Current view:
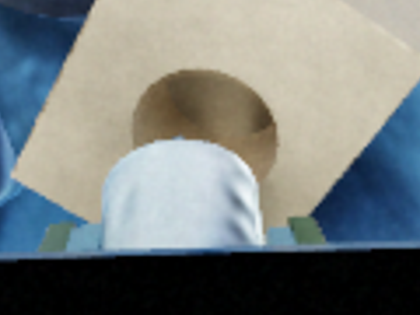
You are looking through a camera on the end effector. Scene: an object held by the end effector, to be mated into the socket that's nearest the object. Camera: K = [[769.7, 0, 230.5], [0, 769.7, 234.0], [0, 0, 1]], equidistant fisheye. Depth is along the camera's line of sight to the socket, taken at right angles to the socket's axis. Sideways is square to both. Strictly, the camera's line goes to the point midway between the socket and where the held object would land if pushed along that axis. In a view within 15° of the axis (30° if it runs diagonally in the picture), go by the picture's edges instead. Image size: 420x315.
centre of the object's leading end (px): [178, 139]
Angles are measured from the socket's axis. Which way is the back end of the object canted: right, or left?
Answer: It's canted right.
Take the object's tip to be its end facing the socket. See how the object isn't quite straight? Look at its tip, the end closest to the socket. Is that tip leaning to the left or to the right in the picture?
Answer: Left
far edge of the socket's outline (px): [177, 193]
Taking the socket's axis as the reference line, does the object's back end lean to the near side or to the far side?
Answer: far side
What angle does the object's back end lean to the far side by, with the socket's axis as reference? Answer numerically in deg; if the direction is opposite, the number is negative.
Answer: 6
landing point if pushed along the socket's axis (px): [180, 134]
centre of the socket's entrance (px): [203, 137]
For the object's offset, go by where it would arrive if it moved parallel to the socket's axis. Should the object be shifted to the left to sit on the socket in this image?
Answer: No
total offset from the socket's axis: 4.0 mm
